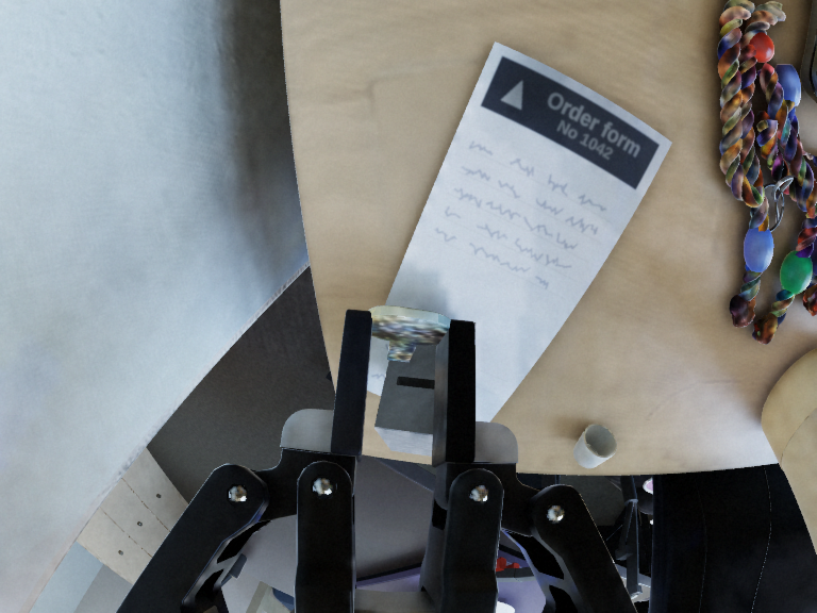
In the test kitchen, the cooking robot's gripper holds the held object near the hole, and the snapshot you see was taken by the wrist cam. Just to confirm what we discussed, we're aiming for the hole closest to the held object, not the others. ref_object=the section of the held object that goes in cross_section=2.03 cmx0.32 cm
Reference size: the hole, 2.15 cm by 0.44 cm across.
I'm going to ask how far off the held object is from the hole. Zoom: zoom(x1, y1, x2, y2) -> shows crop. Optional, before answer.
zoom(290, 200, 490, 400)
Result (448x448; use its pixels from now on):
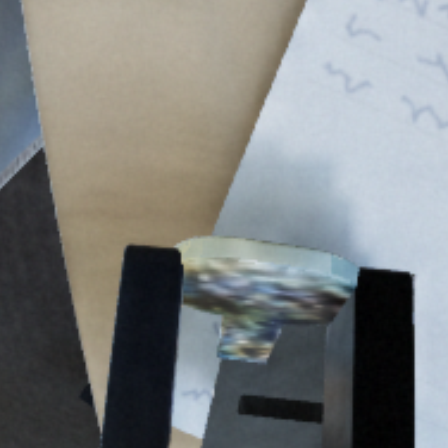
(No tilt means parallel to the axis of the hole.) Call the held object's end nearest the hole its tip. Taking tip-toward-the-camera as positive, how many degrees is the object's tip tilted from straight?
-18 degrees
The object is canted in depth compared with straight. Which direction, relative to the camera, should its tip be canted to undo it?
Toward the camera
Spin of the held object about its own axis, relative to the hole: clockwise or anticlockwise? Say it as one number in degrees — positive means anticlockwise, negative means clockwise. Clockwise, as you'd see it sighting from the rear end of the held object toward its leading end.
+3
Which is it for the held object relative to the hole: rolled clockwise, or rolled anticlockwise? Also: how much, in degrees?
Anticlockwise, 3°
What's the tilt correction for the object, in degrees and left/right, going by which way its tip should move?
8° right
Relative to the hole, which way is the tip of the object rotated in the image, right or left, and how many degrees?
Left, 8 degrees
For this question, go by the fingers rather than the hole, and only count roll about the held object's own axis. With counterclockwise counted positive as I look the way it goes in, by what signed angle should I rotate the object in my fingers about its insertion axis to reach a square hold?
3°
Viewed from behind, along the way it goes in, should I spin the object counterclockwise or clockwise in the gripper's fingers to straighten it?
counterclockwise
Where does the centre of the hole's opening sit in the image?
(291, 409)
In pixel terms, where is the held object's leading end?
(242, 351)
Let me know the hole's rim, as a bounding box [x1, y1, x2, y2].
[236, 393, 347, 425]
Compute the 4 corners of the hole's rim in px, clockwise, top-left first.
(240, 393), (347, 405), (344, 425), (236, 413)
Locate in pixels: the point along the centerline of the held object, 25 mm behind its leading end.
(254, 316)
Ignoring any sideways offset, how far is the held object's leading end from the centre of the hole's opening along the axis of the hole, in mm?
27.1 mm
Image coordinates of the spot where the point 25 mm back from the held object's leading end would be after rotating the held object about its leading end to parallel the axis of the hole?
(217, 275)
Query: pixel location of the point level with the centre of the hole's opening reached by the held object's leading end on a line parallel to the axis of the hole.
(262, 412)
